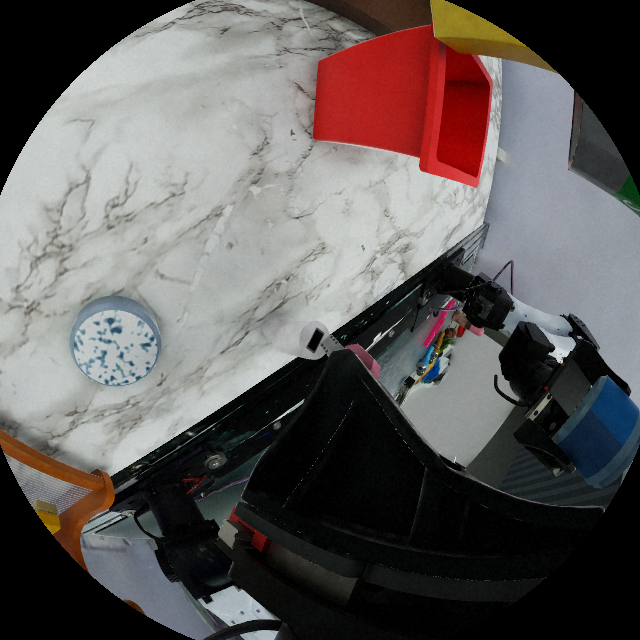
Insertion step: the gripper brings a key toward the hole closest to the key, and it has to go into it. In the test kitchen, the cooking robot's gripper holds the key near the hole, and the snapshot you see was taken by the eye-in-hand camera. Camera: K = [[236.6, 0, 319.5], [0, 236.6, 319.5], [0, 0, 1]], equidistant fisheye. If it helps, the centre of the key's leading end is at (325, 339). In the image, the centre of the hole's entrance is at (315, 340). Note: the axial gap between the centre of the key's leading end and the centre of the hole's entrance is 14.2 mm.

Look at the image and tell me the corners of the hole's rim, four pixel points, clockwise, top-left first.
(316, 329), (323, 334), (314, 351), (307, 346)
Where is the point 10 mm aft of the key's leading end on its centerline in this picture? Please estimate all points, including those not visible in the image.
(331, 346)
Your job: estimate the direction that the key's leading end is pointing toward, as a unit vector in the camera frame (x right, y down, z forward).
[-0.33, -0.35, 0.88]
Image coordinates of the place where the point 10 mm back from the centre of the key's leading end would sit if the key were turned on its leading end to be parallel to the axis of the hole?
(335, 339)
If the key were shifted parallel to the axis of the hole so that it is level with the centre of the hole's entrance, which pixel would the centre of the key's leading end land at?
(312, 338)
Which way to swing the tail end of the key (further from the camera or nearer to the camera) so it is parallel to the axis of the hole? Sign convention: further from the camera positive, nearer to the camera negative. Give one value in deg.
14.0
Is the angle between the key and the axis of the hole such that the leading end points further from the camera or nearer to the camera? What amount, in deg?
14.0° further
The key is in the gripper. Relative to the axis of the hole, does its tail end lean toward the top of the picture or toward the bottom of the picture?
down
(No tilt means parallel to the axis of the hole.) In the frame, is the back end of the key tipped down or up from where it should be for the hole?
down
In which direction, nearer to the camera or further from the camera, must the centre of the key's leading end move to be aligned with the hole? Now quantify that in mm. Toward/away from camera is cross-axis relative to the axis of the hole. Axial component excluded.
2.7 mm further
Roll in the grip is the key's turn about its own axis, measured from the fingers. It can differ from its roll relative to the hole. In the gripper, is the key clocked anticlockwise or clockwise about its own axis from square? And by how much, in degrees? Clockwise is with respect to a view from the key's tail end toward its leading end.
1.4° clockwise
